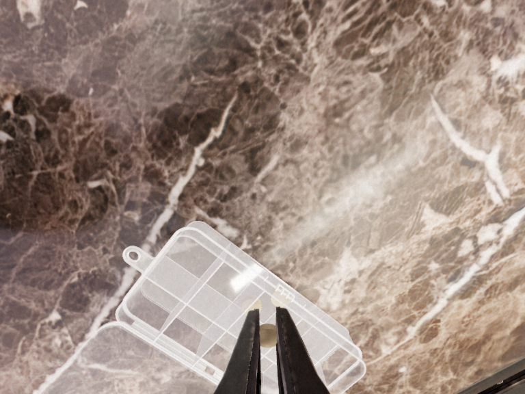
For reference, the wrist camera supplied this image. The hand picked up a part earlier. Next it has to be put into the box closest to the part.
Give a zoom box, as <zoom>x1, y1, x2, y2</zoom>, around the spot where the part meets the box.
<zoom>180, 234, 340, 394</zoom>
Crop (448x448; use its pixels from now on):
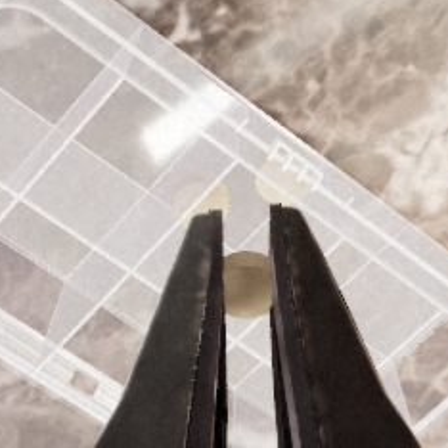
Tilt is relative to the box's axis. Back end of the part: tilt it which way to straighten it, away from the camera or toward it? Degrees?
Toward the camera, 5°
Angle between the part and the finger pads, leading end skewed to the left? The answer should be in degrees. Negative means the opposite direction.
0
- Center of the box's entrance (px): [237, 254]
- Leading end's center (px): [245, 268]
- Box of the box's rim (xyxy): [133, 161, 341, 339]
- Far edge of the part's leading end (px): [246, 293]
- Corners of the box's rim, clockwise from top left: [239, 161], [341, 236], [235, 339], [133, 271]
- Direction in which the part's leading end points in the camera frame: [0.00, -0.29, 0.96]
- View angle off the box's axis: 46 degrees
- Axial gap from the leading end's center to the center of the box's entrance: 2.8 mm
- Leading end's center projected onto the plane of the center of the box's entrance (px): [245, 254]
